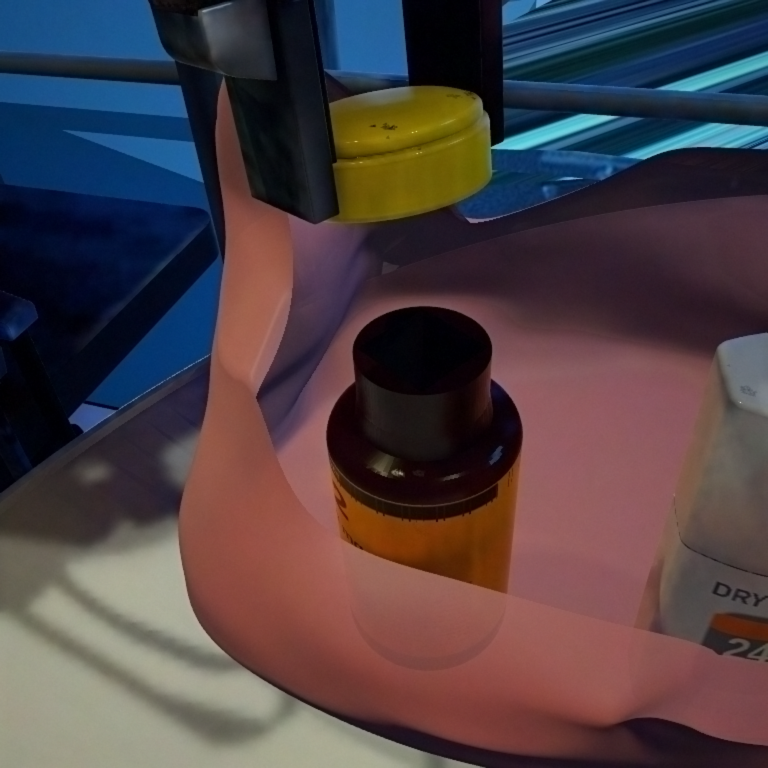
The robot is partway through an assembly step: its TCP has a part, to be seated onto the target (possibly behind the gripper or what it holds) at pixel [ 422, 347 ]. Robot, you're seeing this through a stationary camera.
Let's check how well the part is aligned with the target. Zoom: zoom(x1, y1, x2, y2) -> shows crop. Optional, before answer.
zoom(140, 0, 570, 430)
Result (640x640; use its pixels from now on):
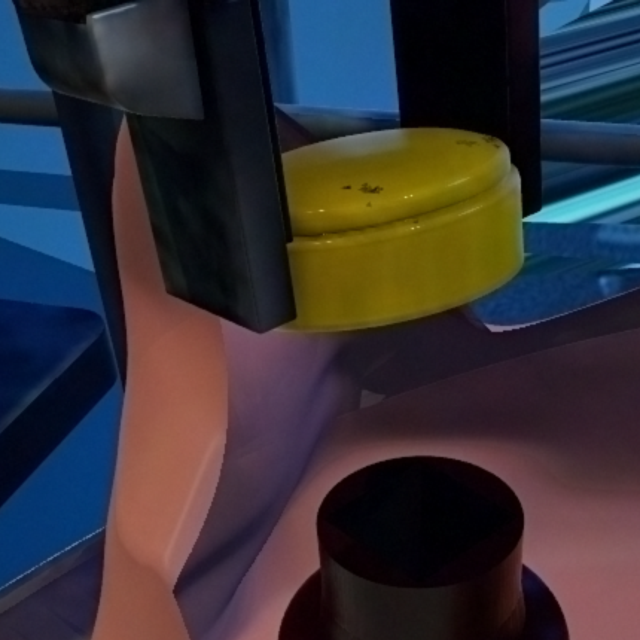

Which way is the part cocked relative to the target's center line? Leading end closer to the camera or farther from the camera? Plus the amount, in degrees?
closer, 11 deg

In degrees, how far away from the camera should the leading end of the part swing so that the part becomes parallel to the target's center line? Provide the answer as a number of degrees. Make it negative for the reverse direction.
11

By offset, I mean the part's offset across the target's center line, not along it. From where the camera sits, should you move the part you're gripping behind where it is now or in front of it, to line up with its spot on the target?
In front

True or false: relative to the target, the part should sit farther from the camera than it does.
False

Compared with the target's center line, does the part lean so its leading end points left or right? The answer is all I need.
right

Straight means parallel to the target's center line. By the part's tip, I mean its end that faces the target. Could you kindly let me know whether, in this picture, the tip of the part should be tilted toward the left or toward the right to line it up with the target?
The tip should be tilted toward the left.

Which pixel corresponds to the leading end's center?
(375, 278)

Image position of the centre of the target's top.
(419, 517)

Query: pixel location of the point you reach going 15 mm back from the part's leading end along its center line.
(357, 164)

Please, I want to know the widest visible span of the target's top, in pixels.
208 px

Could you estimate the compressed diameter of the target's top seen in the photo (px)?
132 px

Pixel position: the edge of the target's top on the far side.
(416, 455)

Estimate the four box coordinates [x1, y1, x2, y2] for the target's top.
[316, 455, 524, 588]

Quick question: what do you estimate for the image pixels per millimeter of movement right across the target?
6.6

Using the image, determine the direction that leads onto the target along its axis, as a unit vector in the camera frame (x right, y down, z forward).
[0.05, 0.74, 0.67]

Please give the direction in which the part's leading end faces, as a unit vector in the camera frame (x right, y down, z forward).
[0.16, 0.85, 0.50]

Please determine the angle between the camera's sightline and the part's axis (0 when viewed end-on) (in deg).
74 deg

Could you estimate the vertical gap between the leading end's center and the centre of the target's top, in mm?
37 mm

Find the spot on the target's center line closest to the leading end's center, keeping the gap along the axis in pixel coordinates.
(414, 300)

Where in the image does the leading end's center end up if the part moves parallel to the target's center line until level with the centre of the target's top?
(385, 492)

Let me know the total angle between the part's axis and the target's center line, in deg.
13 deg
